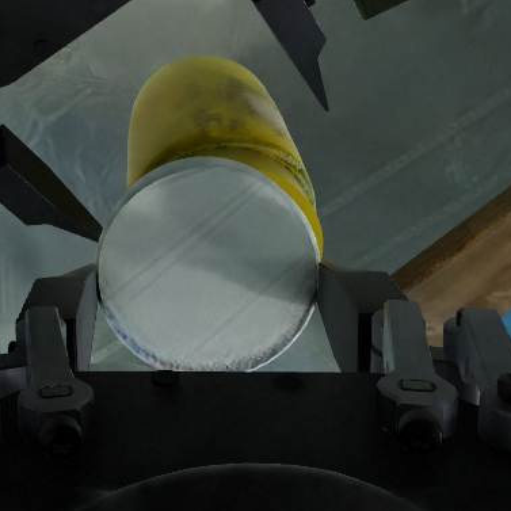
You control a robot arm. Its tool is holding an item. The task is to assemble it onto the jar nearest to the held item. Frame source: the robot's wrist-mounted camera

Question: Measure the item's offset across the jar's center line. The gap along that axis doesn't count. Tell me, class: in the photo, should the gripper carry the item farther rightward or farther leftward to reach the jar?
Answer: It should carry it farther rightward.
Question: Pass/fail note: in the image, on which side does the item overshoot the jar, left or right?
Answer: Left
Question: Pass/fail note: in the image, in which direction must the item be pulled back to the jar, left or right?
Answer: Right
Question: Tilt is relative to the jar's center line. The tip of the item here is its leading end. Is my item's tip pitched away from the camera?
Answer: Yes.
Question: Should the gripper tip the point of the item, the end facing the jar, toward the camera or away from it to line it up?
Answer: Toward the camera
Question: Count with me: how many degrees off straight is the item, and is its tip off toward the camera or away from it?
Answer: 13 degrees, away from the camera.
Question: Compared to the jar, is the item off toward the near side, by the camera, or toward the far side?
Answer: Toward the near side, 3.5 mm.
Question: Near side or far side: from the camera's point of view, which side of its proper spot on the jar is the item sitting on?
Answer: Near side
